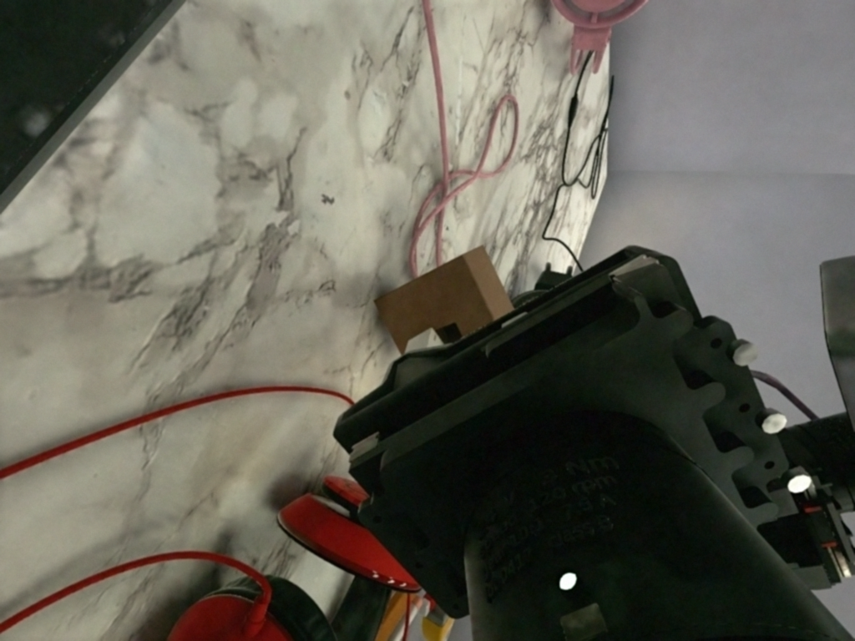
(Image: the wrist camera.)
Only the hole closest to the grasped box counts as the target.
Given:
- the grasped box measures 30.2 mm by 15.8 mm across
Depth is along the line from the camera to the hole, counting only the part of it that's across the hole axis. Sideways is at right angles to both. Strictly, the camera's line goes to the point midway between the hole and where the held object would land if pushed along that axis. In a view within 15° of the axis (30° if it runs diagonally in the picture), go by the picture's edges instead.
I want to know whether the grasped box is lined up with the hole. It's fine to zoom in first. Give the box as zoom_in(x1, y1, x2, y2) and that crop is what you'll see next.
zoom_in(380, 260, 520, 400)
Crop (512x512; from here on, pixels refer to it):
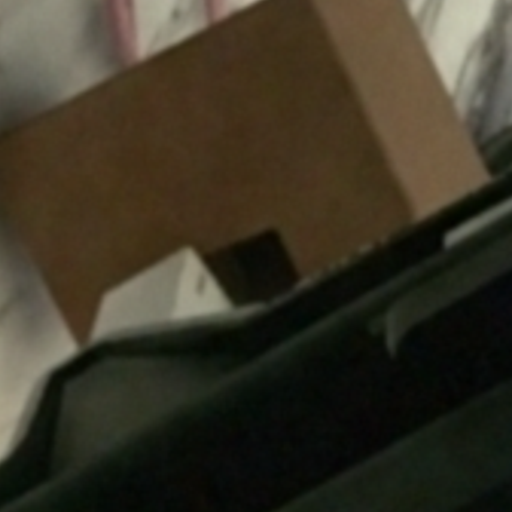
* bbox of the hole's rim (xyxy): [183, 227, 369, 444]
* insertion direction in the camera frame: [0.52, -0.34, 0.78]

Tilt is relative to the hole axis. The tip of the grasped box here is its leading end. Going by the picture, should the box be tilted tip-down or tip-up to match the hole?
tip-down
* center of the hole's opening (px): x=274, y=338

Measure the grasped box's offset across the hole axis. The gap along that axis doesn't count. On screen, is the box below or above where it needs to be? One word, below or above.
above
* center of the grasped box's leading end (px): x=202, y=345
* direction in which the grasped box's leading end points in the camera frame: [0.11, -0.41, 0.91]
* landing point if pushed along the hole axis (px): x=263, y=296

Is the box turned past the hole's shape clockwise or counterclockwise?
counterclockwise

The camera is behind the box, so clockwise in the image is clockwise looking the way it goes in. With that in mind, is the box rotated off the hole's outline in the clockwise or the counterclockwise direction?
It's rotated off in the counterclockwise direction.
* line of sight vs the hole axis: 38 degrees

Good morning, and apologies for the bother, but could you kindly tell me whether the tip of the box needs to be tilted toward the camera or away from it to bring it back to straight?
Toward
